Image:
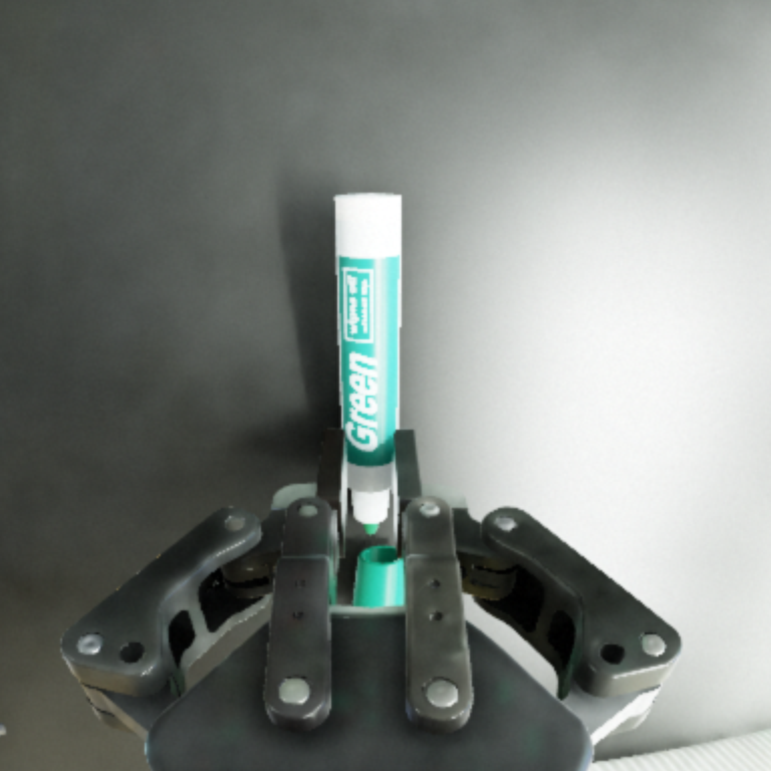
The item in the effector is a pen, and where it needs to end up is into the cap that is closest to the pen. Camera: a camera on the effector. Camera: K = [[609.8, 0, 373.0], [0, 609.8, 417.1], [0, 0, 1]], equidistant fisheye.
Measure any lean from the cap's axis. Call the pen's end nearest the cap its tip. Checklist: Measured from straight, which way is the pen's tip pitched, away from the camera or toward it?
The tip is pitched 11.8° away from the camera.

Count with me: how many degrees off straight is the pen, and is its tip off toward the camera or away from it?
11.8 degrees, away from the camera.

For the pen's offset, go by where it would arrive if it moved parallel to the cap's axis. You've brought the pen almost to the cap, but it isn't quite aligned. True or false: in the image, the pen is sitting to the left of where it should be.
True

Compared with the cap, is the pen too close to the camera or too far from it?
Too far
